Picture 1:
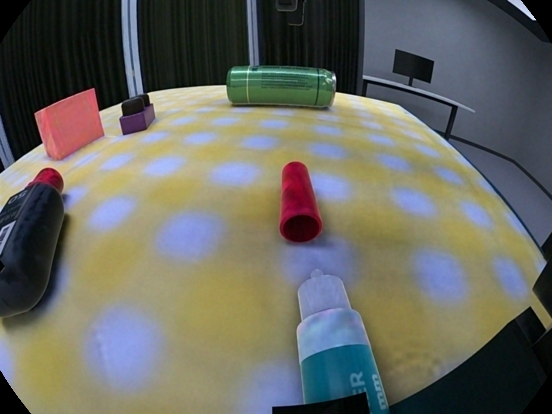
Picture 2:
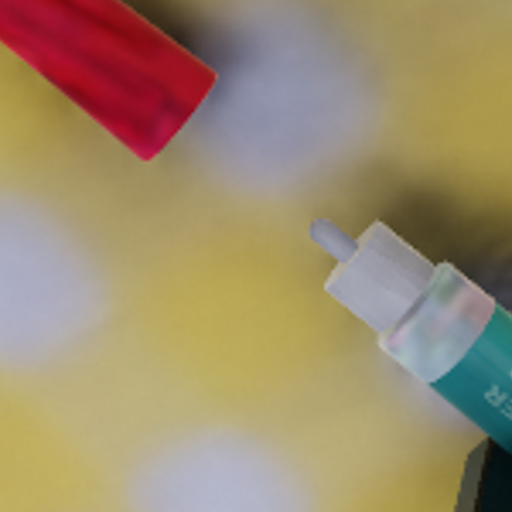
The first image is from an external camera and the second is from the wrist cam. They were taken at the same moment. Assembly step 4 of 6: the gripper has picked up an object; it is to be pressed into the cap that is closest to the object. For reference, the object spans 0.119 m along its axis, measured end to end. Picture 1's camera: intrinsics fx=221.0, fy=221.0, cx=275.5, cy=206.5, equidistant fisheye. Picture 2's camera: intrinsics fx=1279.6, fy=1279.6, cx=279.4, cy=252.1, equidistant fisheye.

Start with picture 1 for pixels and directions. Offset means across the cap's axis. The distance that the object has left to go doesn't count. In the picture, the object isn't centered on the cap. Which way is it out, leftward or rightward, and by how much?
Rightward, 3.2 mm
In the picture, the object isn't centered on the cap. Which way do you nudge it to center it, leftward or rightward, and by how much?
Leftward, 3.2 mm
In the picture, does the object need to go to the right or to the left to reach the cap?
It needs to go to the left.
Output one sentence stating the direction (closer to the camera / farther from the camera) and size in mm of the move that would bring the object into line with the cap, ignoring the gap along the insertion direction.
Move it 4.3 mm farther from the camera.
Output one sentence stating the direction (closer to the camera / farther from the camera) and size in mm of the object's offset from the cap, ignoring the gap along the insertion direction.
The object is 4.3 mm closer to the camera.
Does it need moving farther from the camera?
Yes.
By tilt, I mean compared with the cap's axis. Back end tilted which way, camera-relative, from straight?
Toward the camera.
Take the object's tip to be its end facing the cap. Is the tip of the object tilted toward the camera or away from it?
away
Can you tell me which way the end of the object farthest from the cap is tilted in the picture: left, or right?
Right
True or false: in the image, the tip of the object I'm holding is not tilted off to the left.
False
